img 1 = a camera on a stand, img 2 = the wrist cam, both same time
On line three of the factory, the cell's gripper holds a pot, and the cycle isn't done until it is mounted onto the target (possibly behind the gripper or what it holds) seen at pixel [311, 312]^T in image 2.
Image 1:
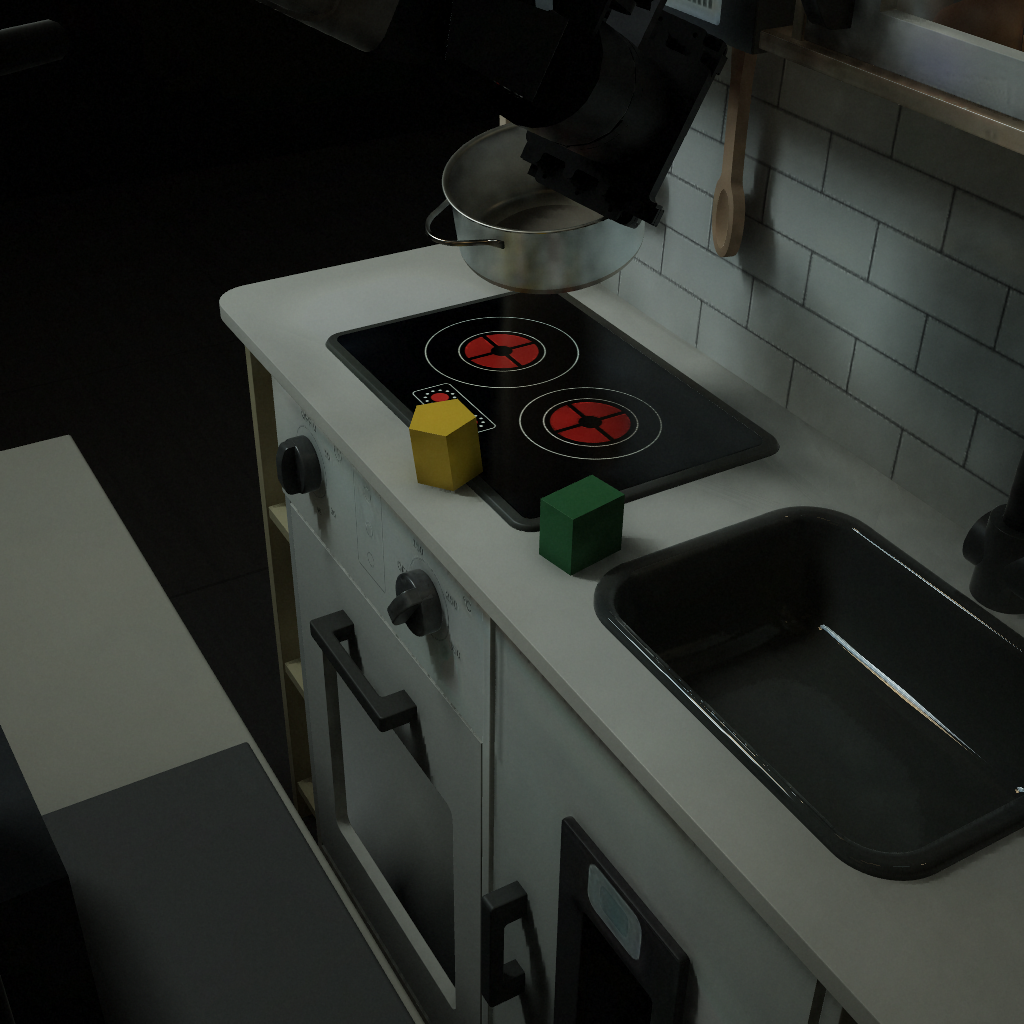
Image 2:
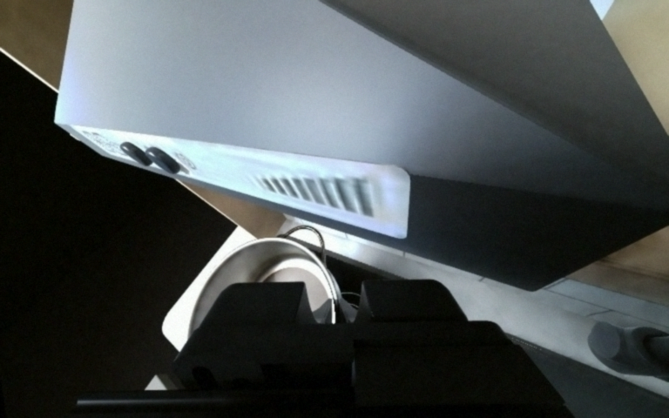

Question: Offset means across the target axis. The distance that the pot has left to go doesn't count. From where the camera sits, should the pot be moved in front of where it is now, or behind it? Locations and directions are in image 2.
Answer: behind
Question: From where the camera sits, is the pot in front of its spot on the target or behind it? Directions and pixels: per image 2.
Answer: in front
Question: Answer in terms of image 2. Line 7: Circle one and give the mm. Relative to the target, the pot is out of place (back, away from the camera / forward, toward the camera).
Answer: Forward, toward the camera, 23.5 mm
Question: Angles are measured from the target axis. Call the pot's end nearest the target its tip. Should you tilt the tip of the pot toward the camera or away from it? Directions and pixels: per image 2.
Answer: toward
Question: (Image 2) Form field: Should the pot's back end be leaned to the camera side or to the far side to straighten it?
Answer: The back end should be leaned 7° to the far side.
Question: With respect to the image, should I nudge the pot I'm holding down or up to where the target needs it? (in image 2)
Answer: up
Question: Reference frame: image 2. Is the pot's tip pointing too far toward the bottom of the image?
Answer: No
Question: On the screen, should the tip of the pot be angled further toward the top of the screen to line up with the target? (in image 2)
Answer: No
